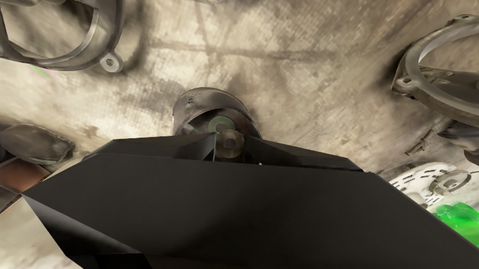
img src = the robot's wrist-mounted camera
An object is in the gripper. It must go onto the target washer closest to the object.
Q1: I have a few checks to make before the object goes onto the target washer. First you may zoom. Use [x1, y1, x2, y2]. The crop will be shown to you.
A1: [180, 80, 280, 180]
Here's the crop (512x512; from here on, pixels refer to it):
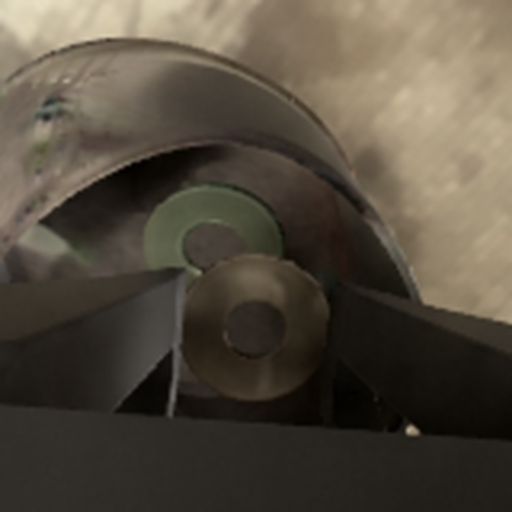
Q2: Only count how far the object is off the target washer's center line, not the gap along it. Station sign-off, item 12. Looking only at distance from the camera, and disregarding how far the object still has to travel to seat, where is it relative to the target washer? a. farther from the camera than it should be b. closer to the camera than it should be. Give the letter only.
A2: b
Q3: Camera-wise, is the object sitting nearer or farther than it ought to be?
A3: nearer
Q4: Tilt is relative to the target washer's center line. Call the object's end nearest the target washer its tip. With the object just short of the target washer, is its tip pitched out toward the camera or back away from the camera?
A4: Back away from the camera
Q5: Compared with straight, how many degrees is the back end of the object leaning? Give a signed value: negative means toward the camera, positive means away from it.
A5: -20°
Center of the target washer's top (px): x=214, y=249
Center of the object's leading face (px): x=254, y=326
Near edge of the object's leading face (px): x=257, y=252
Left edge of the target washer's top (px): x=142, y=247
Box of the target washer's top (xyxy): [142, 185, 285, 307]
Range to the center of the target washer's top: 13.7 cm
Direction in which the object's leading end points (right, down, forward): [-0.08, -0.24, 0.97]
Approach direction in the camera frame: [-0.06, -0.55, 0.83]
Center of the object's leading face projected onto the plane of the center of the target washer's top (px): x=253, y=239
